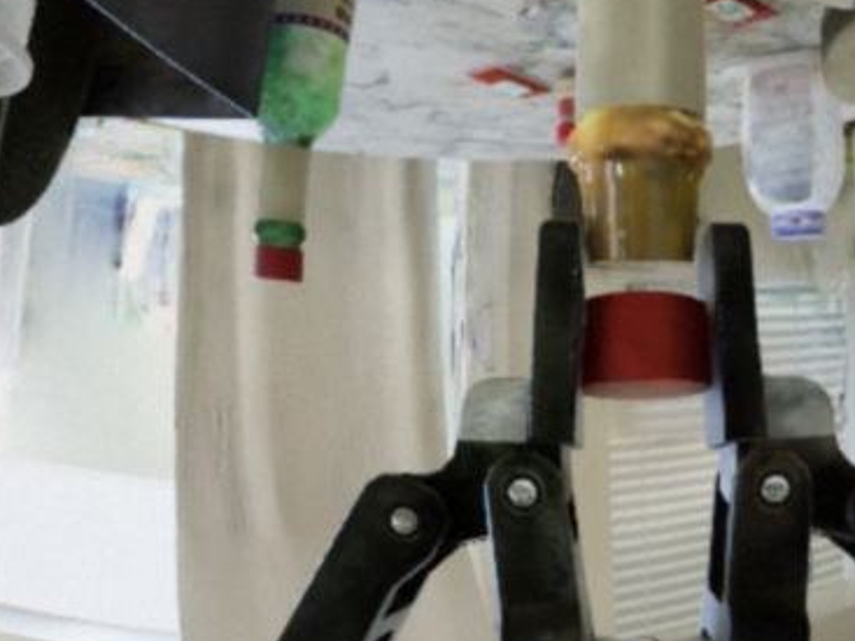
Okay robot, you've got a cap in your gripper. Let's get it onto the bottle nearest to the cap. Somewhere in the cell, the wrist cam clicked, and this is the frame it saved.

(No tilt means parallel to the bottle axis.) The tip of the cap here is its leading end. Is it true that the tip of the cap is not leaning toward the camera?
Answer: Yes

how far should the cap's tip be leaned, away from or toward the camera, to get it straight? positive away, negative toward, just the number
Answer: -15°
